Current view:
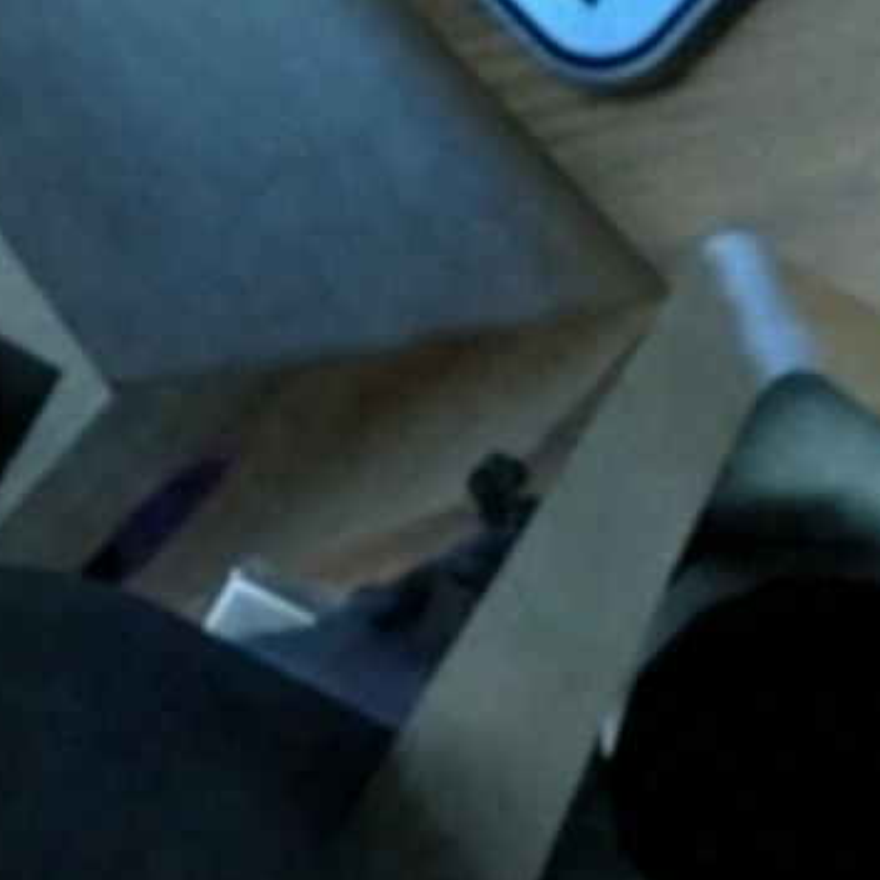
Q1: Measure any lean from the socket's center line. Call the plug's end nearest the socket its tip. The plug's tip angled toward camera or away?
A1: toward
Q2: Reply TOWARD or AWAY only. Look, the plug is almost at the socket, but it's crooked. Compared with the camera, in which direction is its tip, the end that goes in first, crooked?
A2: TOWARD
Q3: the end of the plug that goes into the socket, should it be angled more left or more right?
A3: right
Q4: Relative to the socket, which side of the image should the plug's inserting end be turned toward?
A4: Right
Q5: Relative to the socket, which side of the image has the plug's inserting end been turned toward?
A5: Left
